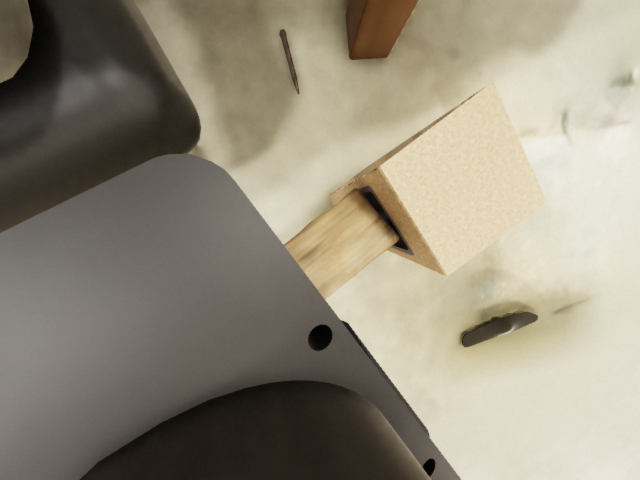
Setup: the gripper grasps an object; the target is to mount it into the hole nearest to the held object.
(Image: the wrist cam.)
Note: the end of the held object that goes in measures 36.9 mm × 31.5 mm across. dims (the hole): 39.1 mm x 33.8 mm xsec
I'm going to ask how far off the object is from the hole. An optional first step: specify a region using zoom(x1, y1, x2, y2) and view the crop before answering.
zoom(270, 130, 420, 280)
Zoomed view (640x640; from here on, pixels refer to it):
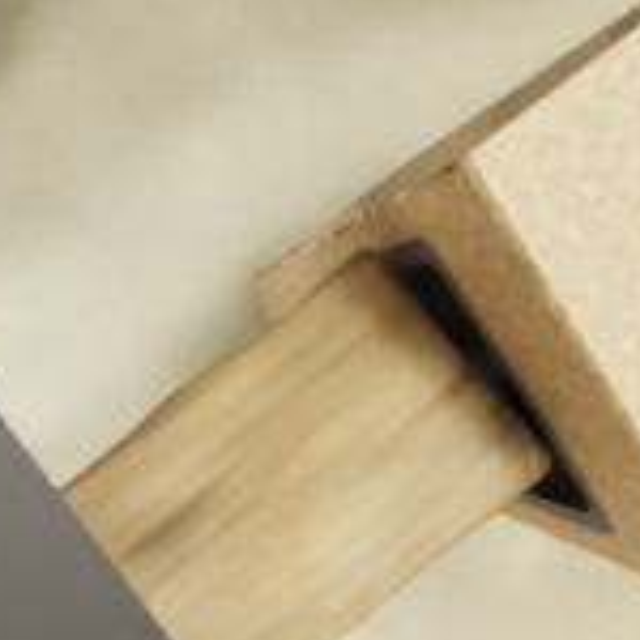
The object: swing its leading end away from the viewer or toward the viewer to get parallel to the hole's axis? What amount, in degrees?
3° toward
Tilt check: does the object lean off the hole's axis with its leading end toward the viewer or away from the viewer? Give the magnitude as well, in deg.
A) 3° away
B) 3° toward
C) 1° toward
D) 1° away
A
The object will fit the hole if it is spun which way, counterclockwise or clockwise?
clockwise
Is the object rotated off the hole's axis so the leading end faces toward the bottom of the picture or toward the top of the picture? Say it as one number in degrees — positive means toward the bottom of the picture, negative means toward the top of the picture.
-2
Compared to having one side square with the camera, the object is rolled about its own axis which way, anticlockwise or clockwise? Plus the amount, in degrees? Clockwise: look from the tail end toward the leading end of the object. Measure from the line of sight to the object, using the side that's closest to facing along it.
0°
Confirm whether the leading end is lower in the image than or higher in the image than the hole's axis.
Higher
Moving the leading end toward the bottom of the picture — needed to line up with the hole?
Yes
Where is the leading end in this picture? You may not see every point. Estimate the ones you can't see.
x=435, y=374
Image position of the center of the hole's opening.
x=461, y=387
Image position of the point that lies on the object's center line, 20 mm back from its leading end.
x=324, y=463
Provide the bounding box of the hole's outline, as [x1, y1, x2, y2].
[351, 257, 600, 519]
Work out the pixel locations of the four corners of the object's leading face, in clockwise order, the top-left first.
x=372, y=234, x=565, y=461, x=483, y=482, x=338, y=308
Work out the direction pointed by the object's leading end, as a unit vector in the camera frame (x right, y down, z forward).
[0.78, -0.62, 0.05]
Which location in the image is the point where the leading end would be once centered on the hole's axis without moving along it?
x=449, y=396
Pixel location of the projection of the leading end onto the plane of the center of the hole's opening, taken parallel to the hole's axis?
x=447, y=365
